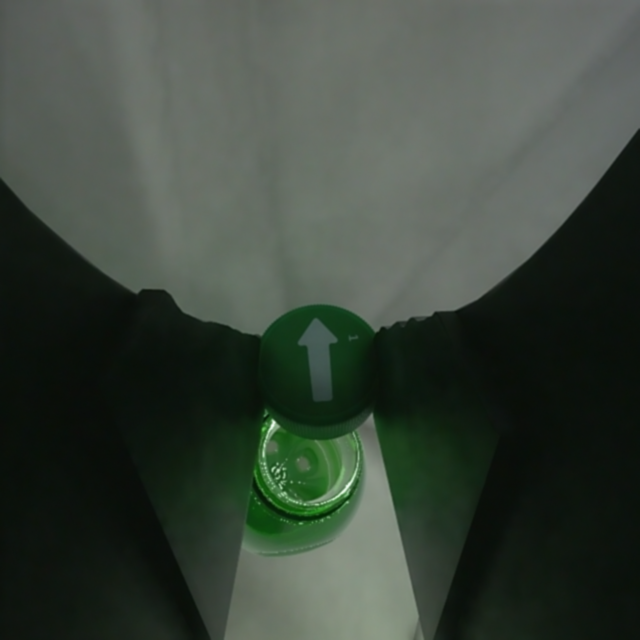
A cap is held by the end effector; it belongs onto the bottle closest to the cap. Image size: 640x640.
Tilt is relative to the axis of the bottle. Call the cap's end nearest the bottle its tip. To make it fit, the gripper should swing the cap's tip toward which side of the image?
Left
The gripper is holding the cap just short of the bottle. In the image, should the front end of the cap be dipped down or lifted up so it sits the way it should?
up
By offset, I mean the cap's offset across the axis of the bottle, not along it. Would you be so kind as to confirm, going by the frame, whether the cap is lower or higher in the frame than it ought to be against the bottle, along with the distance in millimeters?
Higher, 17.0 mm
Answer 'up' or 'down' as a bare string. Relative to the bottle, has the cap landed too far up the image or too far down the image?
up
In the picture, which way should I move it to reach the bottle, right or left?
left
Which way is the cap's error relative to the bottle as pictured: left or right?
Right
